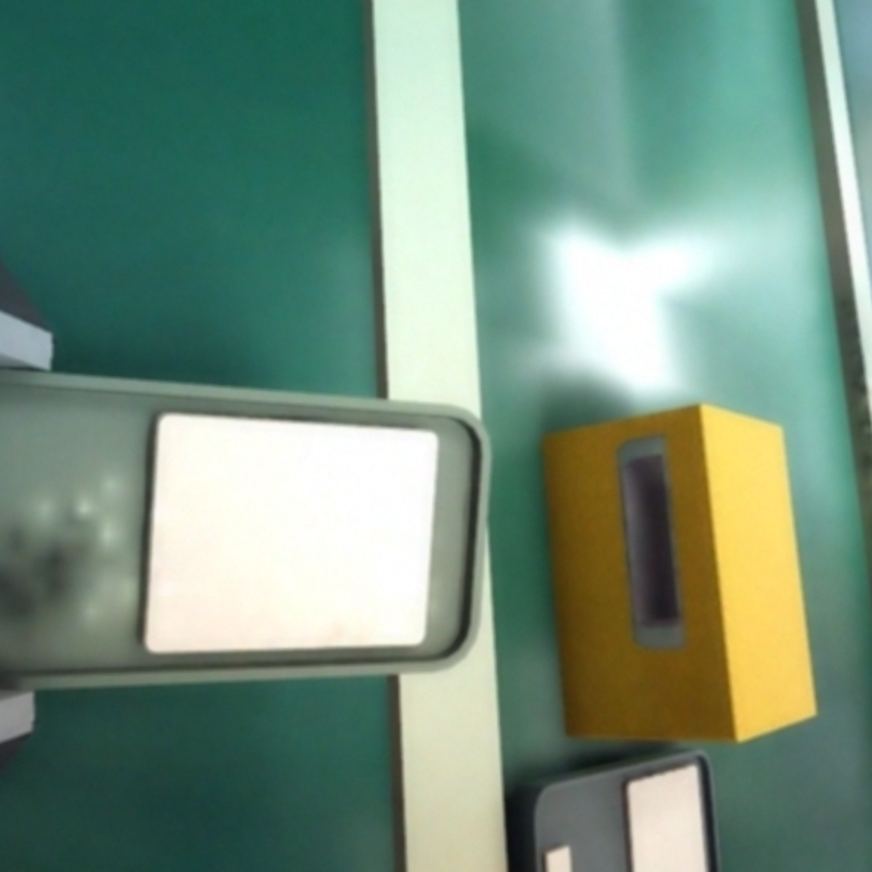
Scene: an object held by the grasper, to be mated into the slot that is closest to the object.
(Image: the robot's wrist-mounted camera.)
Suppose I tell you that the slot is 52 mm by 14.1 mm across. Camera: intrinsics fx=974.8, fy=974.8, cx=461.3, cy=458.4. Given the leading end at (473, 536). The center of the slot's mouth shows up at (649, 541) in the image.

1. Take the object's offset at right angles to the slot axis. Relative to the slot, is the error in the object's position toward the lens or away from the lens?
Toward the lens
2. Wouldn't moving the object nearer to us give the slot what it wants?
No
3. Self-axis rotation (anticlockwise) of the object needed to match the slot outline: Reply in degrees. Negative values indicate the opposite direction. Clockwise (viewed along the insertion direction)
13.6
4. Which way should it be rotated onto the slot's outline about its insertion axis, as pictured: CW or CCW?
CCW
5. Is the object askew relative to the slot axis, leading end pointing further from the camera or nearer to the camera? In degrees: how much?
26.9° nearer
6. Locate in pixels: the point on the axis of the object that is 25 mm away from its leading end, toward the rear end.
(350, 533)
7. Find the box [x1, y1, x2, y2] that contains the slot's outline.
[623, 454, 679, 628]
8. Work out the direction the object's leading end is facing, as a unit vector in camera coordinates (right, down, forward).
[0.91, 0.05, 0.41]
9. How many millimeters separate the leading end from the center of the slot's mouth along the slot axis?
118.0 mm
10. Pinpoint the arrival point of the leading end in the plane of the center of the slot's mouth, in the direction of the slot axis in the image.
(725, 544)
